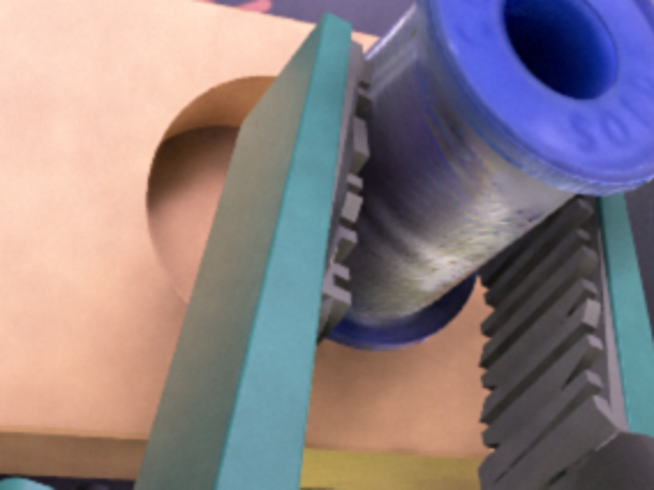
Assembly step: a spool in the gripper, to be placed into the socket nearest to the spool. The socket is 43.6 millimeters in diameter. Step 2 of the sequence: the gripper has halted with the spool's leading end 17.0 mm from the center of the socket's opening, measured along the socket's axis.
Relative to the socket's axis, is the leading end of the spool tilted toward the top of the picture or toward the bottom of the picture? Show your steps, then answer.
Leading end at (359, 218)
50 mm back along its center line: (551, 42)
If it were straight, that would be at (533, 86)
The difference has a component of 51.0 px toward the top of the picture
At about 7.4 px/mm, that's 51.0 / 7.4 = 6.9 mm
Its tail end leans asin(6.9 / 50) = 8° that way, so its leading end points toward the bottom of the picture
=> Down

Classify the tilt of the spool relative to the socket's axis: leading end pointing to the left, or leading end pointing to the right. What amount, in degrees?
Left, 4°

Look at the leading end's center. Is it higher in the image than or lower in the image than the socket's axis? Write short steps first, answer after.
Leading end at (359, 218), socket at (280, 204)
Gap along the axis ≈ 17.0 mm
Pushed straight in, it lands at (314, 252)
Its miss has a component of 41.9 px toward the bottom of the picture
Scale that way ≈ 6.26 px/mm
Offset = 41.9 / 6.26 = 6.7 mm
=> Lower

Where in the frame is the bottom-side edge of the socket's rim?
(268, 348)
